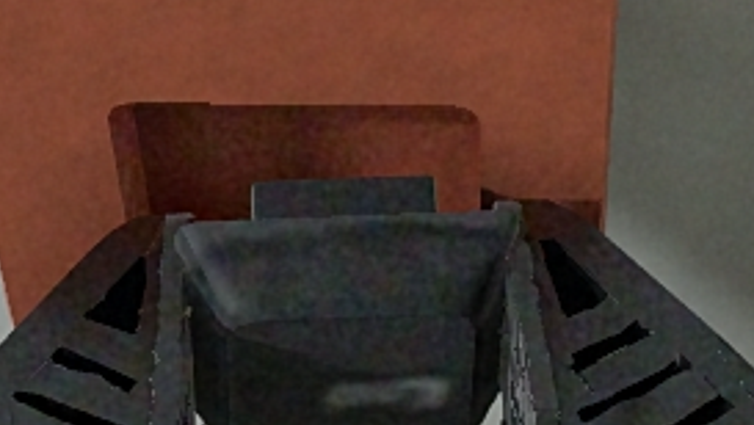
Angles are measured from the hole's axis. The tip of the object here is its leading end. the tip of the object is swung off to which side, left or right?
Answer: left

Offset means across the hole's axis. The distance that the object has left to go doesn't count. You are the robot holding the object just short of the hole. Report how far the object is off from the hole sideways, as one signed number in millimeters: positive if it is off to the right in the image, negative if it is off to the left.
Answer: +2.3 mm

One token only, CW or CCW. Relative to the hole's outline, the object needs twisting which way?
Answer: CCW

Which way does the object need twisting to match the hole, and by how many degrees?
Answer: Counterclockwise, 2.8°
